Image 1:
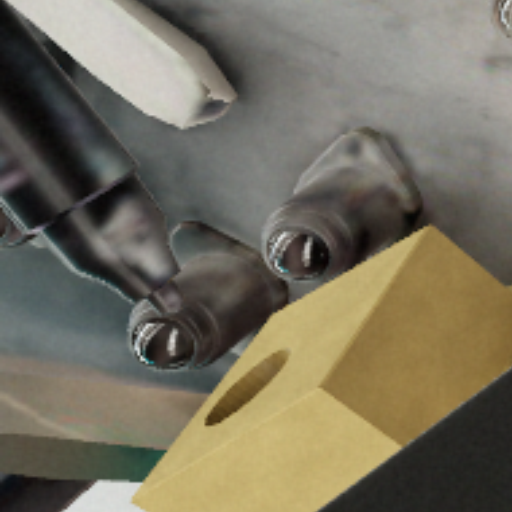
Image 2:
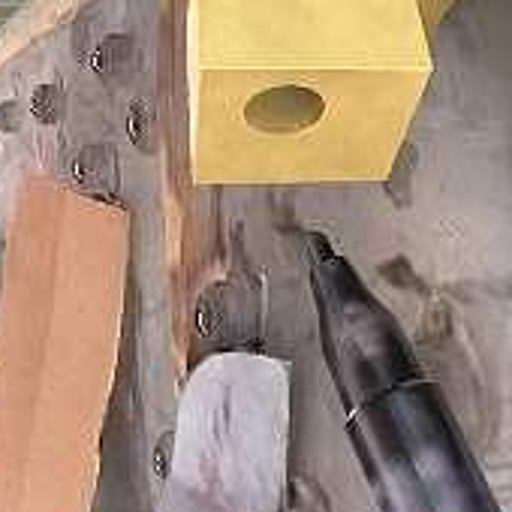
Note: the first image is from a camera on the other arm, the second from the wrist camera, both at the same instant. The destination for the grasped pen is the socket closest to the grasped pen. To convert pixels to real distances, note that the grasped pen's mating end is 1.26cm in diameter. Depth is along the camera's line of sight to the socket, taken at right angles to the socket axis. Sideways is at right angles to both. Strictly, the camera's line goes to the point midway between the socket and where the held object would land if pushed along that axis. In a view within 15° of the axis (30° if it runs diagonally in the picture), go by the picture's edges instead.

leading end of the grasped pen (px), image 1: (177, 312)
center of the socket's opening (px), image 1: (249, 385)
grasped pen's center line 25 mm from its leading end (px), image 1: (101, 219)
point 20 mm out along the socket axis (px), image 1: (174, 333)
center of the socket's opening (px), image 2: (284, 110)
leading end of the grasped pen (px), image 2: (311, 232)
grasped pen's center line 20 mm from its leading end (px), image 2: (362, 343)
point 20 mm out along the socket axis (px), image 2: (296, 213)
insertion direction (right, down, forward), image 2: [-0.13, -0.89, 0.43]
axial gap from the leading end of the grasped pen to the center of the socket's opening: 22.9 mm
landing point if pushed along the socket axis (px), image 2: (296, 114)
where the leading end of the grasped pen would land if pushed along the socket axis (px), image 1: (262, 372)

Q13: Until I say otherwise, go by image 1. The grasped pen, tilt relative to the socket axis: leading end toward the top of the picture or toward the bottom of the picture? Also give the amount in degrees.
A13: 8.5° down

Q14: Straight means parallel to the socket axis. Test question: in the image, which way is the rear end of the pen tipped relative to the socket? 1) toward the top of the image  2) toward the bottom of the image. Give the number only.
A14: 1

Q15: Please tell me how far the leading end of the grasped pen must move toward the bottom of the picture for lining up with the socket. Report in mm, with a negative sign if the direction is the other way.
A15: 2.3

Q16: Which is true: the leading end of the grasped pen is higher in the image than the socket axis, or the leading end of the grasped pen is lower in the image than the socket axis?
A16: higher

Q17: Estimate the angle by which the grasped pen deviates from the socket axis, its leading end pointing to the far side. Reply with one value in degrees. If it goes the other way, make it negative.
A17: -12.9

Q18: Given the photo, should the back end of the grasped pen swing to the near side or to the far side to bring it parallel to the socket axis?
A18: near side

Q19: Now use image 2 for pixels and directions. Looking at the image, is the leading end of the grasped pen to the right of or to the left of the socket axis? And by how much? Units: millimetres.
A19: 2.0 mm right

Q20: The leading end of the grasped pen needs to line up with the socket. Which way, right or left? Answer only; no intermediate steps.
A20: left
